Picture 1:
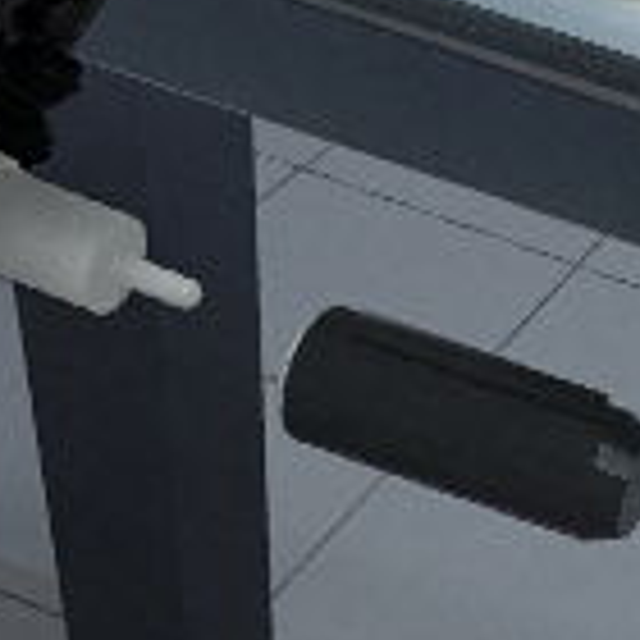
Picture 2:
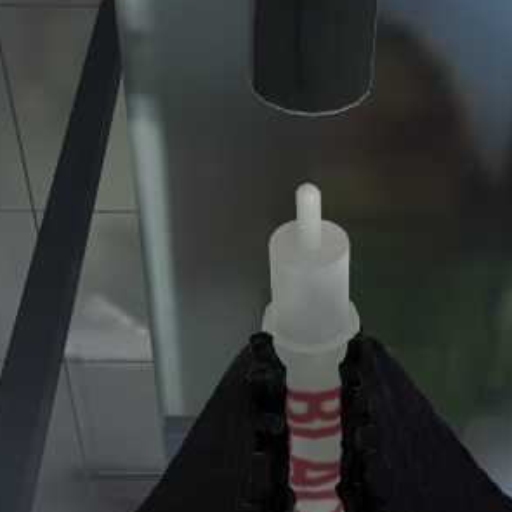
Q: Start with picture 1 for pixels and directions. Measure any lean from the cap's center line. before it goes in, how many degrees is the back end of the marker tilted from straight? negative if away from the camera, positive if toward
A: +6°
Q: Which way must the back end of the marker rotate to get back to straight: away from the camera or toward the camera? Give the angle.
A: Away from the camera, 6°
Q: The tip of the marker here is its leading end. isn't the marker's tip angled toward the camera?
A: no
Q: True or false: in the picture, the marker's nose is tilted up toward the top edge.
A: False
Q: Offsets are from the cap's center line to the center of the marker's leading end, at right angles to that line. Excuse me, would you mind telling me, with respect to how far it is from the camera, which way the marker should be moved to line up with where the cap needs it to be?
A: Farther from the camera
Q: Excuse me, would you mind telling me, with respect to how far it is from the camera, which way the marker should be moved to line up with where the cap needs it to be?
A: Farther from the camera
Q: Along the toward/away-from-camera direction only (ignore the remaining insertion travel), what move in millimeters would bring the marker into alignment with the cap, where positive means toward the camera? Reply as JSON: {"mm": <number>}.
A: {"mm": -2}
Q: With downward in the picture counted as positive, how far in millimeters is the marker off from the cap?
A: -2 mm
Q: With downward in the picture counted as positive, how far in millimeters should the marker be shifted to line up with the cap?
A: +2 mm
